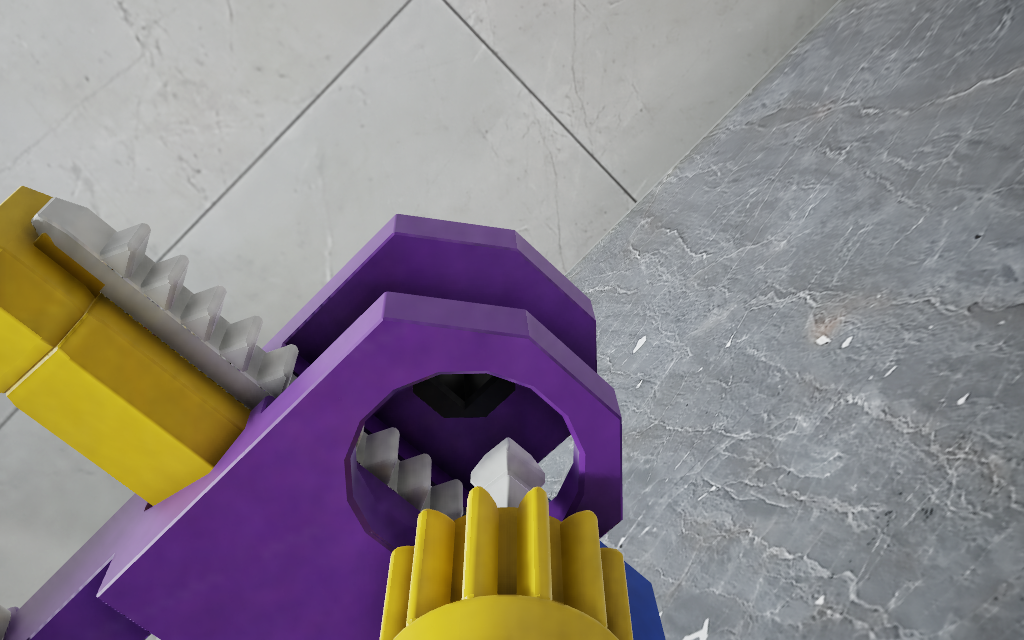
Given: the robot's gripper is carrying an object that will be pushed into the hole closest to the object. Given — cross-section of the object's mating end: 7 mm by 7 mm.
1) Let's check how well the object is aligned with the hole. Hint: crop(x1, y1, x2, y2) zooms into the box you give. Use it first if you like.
crop(280, 210, 710, 640)
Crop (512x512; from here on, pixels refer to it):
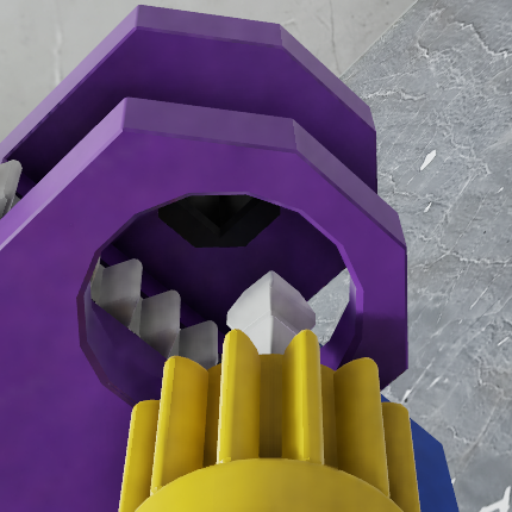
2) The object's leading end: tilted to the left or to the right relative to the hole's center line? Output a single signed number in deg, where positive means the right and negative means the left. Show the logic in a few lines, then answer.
Leading end at [271, 291]
30 mm back along its center line: [269, 492]
If it were straight, that would be at [287, 468]
The difference has a component of 18.4 px to the left
At about 11.01 px/mm, that's 18.4 / 11.01 = 1.7 mm
Its tail end leans asin(1.7 / 30) = 3° that way, so its leading end points to the right
Answer: 3
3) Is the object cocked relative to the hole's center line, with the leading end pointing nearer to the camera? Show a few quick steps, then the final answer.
Leading end at [271, 291]
30 mm back along its center line: [269, 492]
If it were straight, that would be at [287, 468]
The difference has a component of 24.1 px further from the camera
At about 8.73 px/mm, that's 24.1 / 8.73 = 2.8 mm
Its tail end leans asin(2.8 / 30) = 5° that way, so its leading end points nearer to the camera
Answer: yes
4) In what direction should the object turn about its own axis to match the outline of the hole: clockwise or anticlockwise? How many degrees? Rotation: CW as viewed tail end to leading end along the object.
1° clockwise
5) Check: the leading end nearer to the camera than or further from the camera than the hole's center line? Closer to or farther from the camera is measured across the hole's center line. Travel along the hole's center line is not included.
further
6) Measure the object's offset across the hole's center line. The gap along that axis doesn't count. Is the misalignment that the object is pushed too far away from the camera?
Yes
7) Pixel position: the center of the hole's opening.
[218, 193]
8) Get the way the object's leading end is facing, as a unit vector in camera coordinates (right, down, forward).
[0.00, -0.51, 0.86]
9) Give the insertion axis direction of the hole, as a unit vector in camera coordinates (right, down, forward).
[-0.05, -0.43, 0.90]
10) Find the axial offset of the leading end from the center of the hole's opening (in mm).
19.6
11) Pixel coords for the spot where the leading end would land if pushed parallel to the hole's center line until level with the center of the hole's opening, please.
[264, 206]
